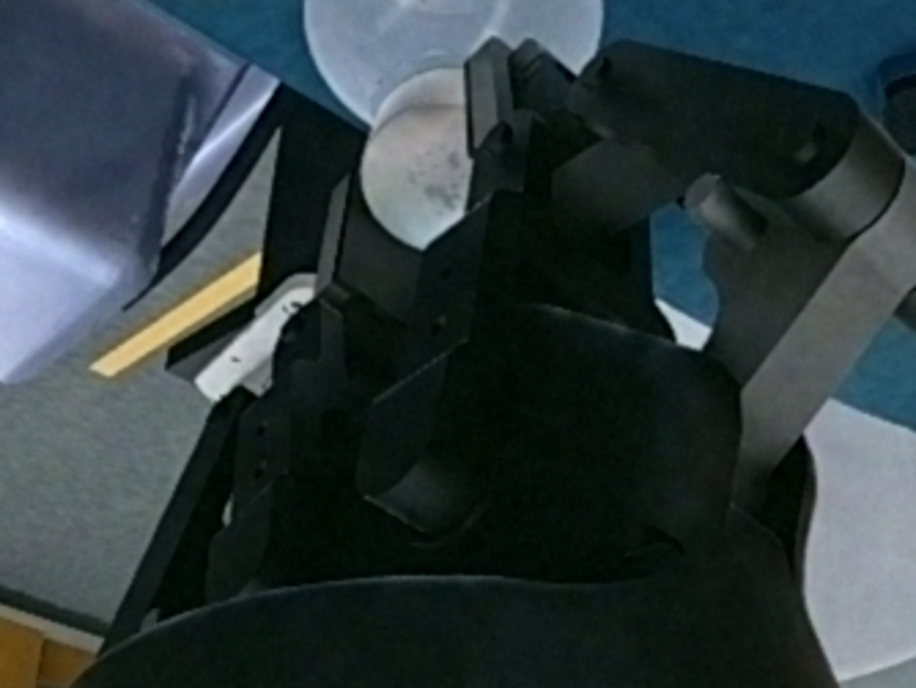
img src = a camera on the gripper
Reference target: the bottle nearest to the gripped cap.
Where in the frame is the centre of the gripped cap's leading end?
[453, 143]
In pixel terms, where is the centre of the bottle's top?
[452, 113]
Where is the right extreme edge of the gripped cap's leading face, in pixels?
[534, 147]
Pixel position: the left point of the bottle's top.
[369, 112]
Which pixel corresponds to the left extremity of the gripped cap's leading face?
[372, 140]
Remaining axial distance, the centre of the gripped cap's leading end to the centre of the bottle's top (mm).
7.8 mm
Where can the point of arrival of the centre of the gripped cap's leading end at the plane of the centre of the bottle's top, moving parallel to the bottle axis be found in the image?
[453, 113]
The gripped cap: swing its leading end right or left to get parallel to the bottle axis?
Left
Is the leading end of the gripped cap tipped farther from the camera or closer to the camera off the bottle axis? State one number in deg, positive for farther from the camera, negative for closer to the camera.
22
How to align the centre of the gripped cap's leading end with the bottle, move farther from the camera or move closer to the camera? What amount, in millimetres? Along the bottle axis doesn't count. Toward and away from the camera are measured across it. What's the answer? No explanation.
0.0 mm
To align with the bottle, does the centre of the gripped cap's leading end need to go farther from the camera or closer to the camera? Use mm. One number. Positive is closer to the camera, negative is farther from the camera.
0.0
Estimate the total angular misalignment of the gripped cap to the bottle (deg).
23
